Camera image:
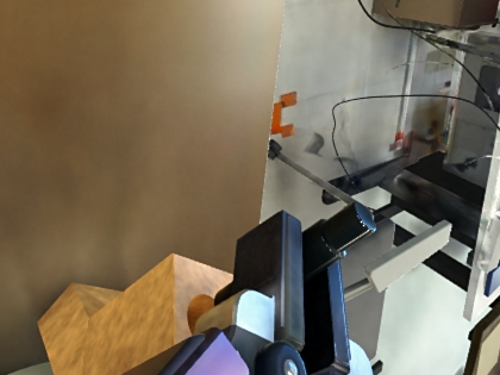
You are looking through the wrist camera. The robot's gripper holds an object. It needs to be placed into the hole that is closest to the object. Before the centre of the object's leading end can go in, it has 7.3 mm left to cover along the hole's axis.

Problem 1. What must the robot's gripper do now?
It's lined up and straight, so guide it straight in.
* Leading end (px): [227, 308]
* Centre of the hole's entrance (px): [208, 322]
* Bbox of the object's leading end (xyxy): [213, 289, 241, 328]
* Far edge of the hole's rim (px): [224, 311]
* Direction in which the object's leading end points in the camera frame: [-0.72, 0.62, 0.31]
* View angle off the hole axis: 49 degrees
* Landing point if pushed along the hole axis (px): [212, 319]
